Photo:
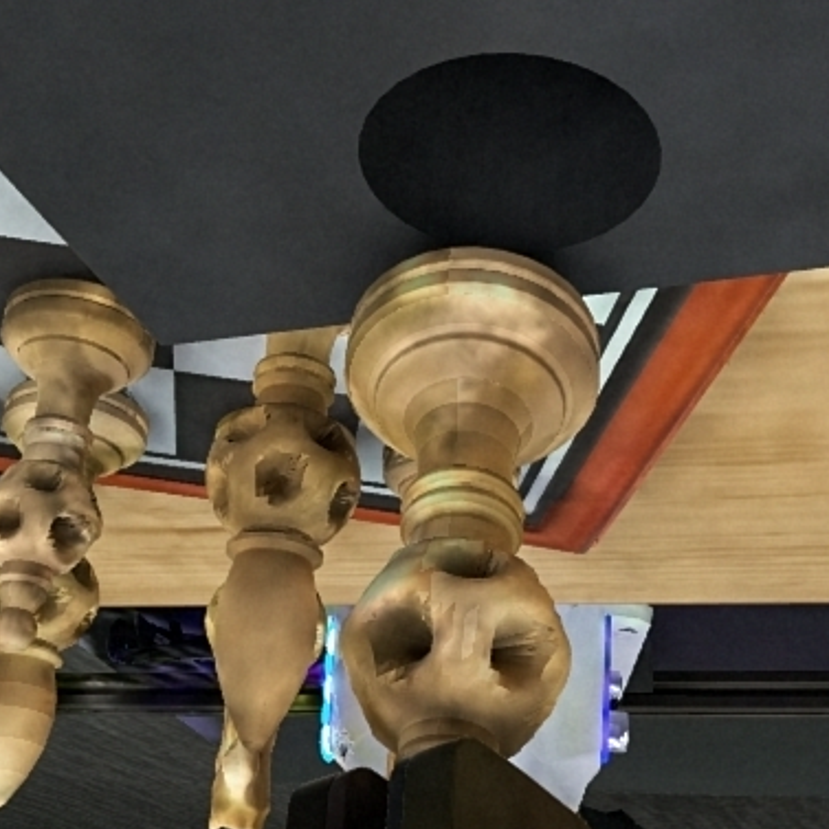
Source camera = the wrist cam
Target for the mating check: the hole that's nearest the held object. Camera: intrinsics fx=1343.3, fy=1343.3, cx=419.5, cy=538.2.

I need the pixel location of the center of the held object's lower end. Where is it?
(473, 343)
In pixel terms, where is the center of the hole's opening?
(508, 163)
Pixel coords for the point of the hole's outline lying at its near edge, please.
(517, 52)
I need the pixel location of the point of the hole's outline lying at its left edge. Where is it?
(357, 154)
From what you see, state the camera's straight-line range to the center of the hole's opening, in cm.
14.3 cm
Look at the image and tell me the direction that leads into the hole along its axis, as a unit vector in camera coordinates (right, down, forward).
[0.08, -0.91, 0.40]
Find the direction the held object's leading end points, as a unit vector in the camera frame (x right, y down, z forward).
[0.08, -0.76, 0.64]
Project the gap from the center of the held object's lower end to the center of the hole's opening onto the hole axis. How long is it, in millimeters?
9 mm
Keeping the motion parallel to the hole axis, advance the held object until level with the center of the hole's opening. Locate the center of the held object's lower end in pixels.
(478, 277)
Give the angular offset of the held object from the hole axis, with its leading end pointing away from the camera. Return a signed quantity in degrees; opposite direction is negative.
16.6
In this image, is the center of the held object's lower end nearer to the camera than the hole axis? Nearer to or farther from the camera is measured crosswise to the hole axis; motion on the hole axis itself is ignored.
no
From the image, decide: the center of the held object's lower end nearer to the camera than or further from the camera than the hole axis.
further
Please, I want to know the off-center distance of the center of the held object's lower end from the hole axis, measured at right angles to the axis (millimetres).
21 mm
